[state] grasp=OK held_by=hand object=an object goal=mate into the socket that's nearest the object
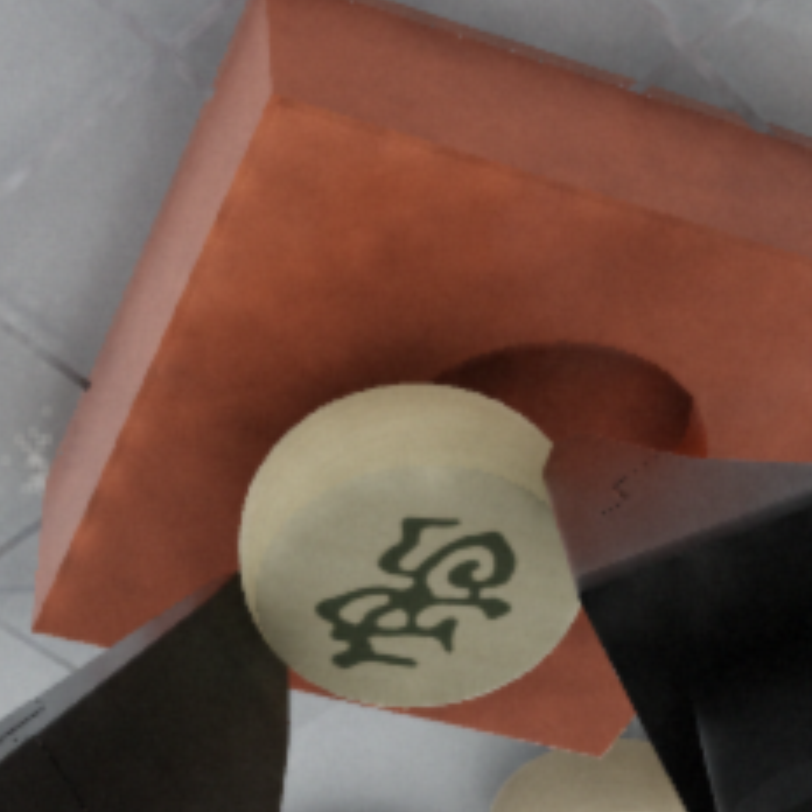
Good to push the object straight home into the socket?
No. Tilt the object's tail end 5 degrees away from the viewer, pivoting on its leading end. Move the object 14.9 mm to the right and 3.0 mm away from the viewer. Then push it straight in.
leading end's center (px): [407, 508]
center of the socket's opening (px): [539, 468]
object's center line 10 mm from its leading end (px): [415, 571]
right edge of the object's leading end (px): [569, 482]
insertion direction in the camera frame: [-0.03, -0.64, 0.77]
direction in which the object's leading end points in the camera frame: [-0.02, -0.56, 0.83]
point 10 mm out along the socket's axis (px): [552, 534]
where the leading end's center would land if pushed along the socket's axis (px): [403, 470]
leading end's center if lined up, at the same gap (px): [546, 506]
